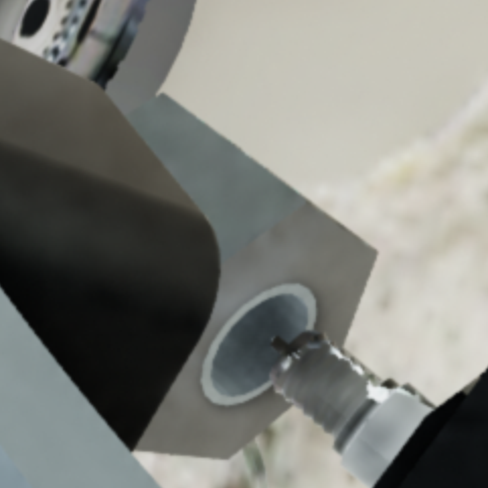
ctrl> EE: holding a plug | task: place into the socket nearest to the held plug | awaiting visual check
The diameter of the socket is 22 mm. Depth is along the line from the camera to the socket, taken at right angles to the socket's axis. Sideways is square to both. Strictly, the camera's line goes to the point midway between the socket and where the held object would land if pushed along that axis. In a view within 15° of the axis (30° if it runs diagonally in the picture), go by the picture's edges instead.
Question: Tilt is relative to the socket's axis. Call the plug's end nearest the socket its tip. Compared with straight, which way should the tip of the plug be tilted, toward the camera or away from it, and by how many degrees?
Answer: Away from the camera, 14°
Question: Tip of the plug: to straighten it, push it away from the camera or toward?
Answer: Away
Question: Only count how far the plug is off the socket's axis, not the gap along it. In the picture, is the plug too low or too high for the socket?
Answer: It's too high in the picture.
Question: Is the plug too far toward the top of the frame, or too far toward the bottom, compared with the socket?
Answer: Too far toward the top
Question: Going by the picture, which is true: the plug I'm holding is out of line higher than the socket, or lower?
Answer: higher
